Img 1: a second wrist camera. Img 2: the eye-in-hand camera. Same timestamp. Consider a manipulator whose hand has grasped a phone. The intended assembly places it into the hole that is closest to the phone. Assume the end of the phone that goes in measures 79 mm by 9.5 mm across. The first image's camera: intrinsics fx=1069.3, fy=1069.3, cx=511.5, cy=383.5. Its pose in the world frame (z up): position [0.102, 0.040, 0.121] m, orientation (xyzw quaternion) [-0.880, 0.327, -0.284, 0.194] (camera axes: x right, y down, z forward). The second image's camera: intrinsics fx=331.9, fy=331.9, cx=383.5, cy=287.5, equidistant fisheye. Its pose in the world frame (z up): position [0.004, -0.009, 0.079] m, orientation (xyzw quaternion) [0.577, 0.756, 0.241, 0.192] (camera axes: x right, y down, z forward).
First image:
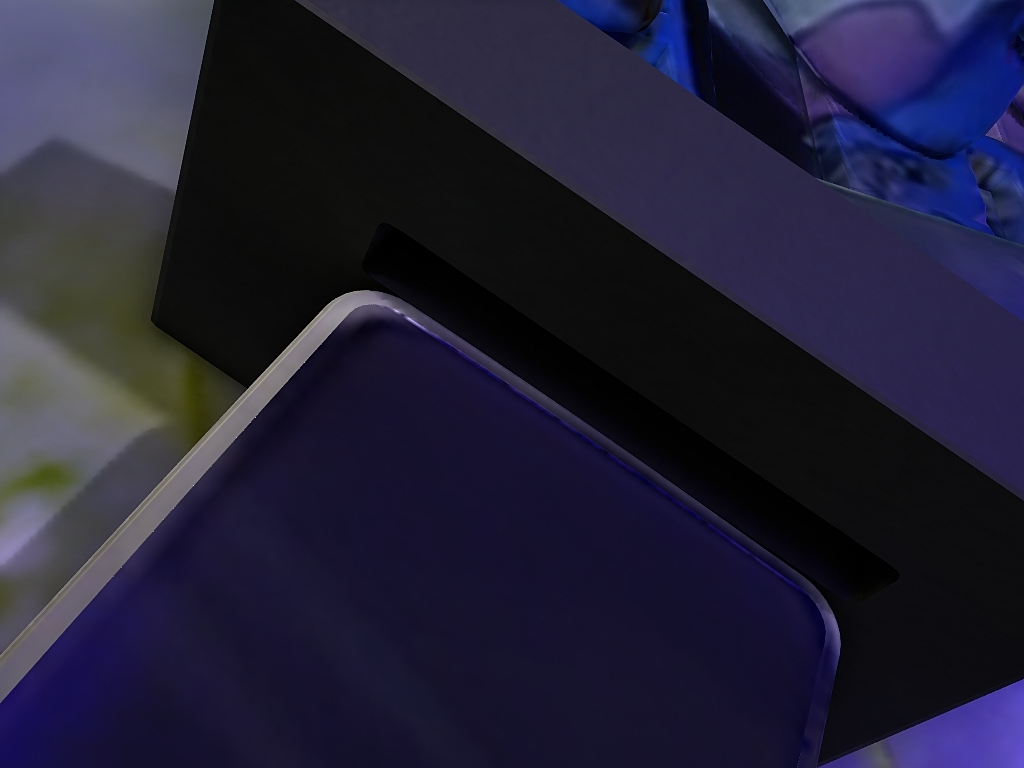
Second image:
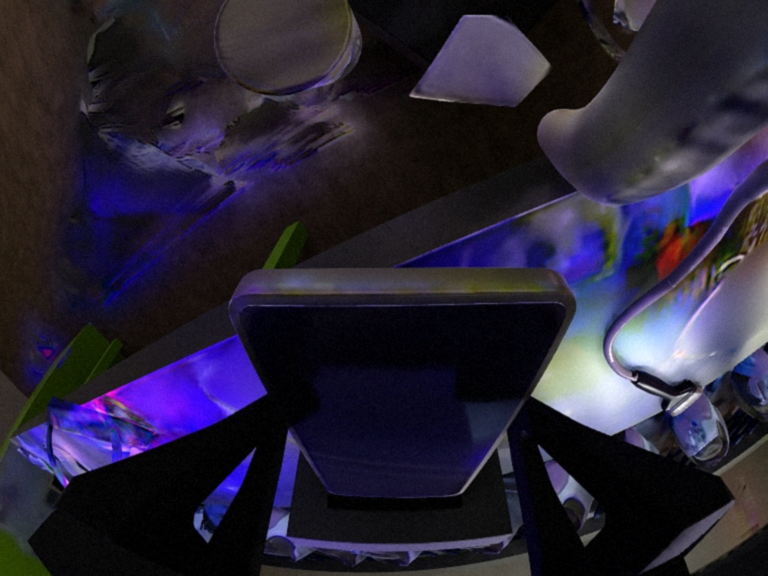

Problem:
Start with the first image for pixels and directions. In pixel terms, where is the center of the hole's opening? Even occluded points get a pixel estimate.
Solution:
(625, 418)
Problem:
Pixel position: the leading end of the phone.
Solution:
(594, 454)
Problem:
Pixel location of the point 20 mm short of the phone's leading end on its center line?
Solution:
(540, 560)
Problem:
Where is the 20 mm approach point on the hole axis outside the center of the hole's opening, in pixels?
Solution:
(564, 529)
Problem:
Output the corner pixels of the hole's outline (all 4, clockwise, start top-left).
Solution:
(381, 216), (905, 575), (853, 606), (359, 269)
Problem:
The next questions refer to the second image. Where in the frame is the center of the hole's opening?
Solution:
(394, 502)
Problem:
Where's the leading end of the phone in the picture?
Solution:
(395, 490)
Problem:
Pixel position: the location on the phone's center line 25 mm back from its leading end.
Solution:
(395, 479)
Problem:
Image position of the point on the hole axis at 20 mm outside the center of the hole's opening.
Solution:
(395, 492)
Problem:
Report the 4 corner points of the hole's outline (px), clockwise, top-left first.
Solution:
(328, 492), (461, 491), (462, 507), (326, 508)
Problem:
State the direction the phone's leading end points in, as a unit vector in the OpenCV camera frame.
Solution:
[0.01, 0.76, 0.65]
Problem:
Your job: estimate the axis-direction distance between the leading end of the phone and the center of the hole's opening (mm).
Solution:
1.8
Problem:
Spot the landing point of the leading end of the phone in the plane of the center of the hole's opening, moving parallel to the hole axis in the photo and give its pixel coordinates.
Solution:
(395, 491)
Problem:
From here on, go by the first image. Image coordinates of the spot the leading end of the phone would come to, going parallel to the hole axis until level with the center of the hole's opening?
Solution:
(599, 445)
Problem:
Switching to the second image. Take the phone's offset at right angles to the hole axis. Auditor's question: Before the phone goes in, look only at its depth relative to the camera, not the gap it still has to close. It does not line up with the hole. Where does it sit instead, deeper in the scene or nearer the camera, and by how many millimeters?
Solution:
Deeper in the scene, 7.4 mm
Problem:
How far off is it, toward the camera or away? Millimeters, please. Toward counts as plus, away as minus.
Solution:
-7.4 mm
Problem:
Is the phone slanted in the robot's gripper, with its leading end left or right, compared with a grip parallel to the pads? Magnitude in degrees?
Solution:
1 degree right
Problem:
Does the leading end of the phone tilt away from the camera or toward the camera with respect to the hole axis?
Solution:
Away
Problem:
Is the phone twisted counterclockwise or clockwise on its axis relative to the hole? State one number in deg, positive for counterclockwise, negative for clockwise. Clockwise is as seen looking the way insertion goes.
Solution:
-1
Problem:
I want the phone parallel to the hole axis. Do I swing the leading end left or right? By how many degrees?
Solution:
0 degrees
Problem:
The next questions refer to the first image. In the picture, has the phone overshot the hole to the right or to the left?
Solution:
It has overshot to the left.
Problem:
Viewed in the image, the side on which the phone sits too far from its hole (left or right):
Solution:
Left
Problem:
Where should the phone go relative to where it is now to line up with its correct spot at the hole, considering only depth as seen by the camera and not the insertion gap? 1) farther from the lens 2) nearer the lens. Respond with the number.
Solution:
2
